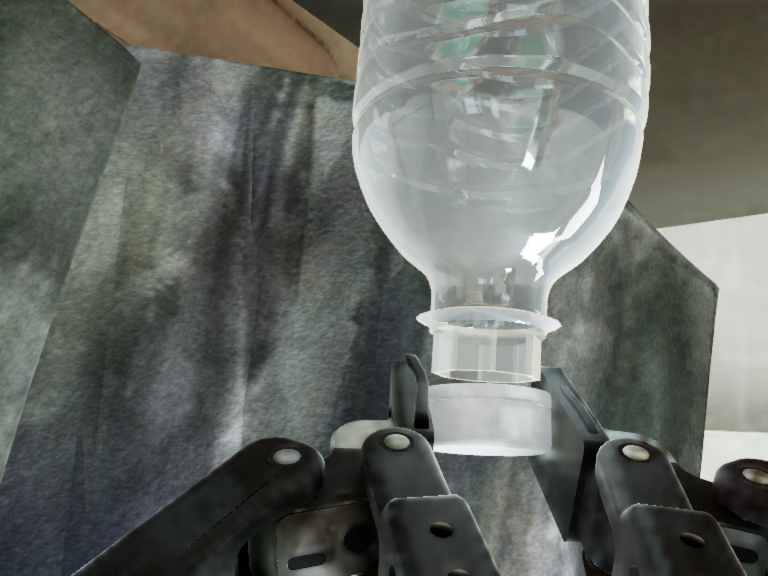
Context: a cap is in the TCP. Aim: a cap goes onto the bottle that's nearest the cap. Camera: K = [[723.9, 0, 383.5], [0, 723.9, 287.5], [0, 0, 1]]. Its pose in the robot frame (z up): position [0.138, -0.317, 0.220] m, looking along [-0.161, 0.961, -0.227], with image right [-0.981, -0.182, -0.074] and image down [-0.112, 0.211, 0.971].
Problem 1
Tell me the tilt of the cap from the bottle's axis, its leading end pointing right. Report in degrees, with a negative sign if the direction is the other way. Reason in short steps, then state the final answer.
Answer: Leading end at (483, 393)
10 mm back along its center line: (482, 440)
If it were straight, that would be at (481, 440)
The difference has a component of 1.5 px right
At about 4.75 px/mm, that's 1.5 / 4.75 = 0.3 mm
Its rear end leans asin(0.3 / 10) = 2° that way, so its leading end points left
Answer: -2

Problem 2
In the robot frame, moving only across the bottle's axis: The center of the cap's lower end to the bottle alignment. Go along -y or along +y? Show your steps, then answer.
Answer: Move right ≈ 0.4 mm, along [-0.95, -0.31, 0.00]
Move to the far side ≈ -1.7 mm, along [-0.31, 0.95, 0.00]
y: 0.4 × -0.31 + -1.7 × 0.95 = -1.7 mm
Answer: -y

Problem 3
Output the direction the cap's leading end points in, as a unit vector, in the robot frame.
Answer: [0.01, 0.06, -1.00]

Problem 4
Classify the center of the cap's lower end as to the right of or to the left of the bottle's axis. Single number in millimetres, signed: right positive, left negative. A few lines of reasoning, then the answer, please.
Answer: Leading end at (483, 393), bottle at (486, 376)
Gap along the axis ≈ 3.5 mm
Pushed straight on, it lands at (484, 377)
Its miss has a component of 2.0 px left
Scale that way ≈ 4.67 px/mm
Offset = 2.0 / 4.67 = 0.4 mm
Answer: -0.4

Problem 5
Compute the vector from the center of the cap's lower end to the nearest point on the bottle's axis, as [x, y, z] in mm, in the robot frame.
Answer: [0.1, -1.8, 0.0]

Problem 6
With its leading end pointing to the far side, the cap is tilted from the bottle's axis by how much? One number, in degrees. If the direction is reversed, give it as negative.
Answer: 3
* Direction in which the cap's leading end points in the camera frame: [0.05, -0.96, 0.29]
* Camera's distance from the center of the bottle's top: 15.9 cm
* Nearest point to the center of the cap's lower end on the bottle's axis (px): (485, 393)
